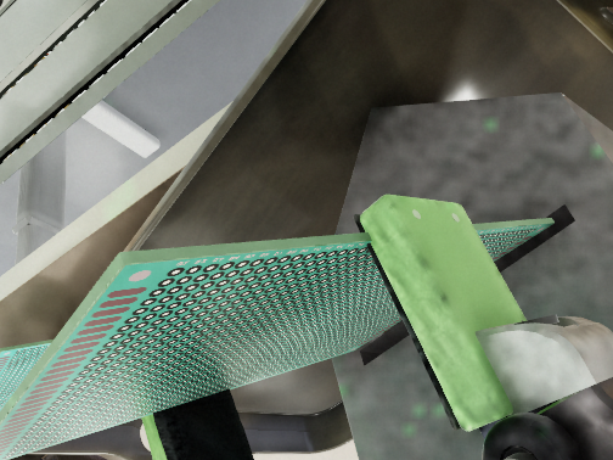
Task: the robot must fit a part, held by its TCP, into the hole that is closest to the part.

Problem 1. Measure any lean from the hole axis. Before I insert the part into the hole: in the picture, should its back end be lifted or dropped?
Lifted
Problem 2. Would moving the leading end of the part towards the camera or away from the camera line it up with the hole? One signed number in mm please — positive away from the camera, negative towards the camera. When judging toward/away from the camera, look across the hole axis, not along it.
0.3
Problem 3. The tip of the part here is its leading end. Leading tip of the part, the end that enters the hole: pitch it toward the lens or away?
Toward the lens
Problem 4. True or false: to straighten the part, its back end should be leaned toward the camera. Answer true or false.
false
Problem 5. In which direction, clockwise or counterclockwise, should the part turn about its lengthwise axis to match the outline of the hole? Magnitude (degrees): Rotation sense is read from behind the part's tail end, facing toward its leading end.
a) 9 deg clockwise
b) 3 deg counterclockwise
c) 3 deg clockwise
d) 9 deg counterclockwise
b
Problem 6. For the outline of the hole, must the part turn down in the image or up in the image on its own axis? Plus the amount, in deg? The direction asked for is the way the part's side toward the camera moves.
up, 3 deg
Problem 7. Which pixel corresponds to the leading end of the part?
(438, 293)
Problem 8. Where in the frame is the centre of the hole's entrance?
(451, 295)
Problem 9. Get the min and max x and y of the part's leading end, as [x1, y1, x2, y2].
[351, 217, 555, 350]
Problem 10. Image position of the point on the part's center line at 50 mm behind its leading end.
(328, 320)
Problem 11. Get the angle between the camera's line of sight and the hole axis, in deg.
38 deg
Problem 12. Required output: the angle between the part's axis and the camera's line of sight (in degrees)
32 deg
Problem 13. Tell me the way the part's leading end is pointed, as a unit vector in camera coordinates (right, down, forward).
[0.69, -0.07, 0.72]
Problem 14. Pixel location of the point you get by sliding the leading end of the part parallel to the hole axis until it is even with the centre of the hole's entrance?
(451, 297)
